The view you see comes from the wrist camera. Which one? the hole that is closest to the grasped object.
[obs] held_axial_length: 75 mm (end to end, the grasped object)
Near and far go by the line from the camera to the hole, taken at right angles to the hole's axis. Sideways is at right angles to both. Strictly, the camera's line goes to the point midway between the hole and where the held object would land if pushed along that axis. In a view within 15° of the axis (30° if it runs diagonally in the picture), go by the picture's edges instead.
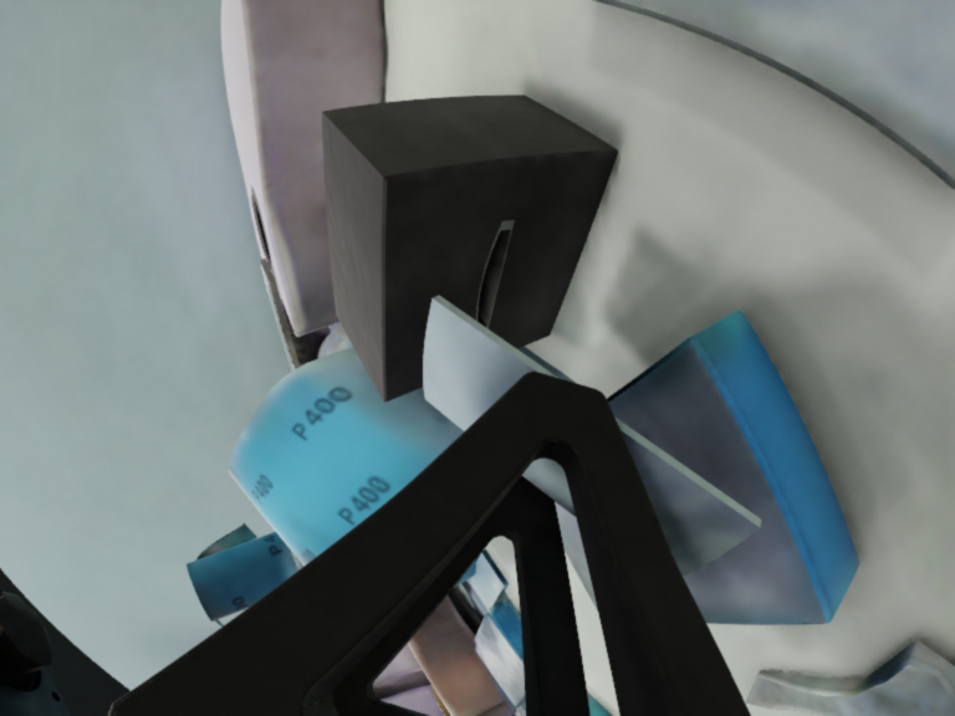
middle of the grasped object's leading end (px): [428, 354]
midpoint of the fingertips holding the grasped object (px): [539, 438]
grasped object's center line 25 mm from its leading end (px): [515, 419]
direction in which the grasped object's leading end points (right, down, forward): [-0.76, -0.55, 0.35]
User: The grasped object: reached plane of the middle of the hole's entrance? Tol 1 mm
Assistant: no
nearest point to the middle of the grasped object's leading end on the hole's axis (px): [521, 320]
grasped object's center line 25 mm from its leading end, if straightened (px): [487, 440]
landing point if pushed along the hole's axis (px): [399, 312]
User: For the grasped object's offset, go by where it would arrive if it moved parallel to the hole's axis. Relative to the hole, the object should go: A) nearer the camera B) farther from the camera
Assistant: B
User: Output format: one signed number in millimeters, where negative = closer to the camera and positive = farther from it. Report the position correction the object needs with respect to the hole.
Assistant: 14.6
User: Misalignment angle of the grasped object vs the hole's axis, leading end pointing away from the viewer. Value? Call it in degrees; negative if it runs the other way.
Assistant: -8
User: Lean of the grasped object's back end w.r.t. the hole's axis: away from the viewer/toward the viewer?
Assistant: away
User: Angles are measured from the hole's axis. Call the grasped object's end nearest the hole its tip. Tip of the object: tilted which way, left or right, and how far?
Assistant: 16° to the left
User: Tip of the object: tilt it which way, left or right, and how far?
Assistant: 16° to the right
